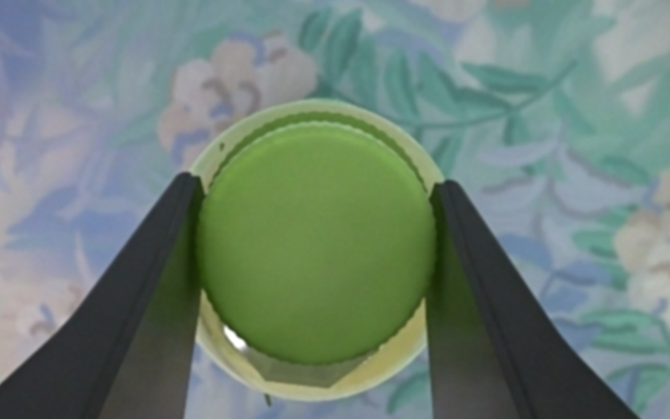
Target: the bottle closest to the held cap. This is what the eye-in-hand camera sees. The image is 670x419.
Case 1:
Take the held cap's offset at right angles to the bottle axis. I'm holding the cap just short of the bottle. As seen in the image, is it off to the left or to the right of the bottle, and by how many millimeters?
To the right, 2 mm
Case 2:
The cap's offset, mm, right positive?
2 mm
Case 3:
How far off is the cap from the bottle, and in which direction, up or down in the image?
15 mm up
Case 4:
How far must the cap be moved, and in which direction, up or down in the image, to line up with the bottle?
15 mm down
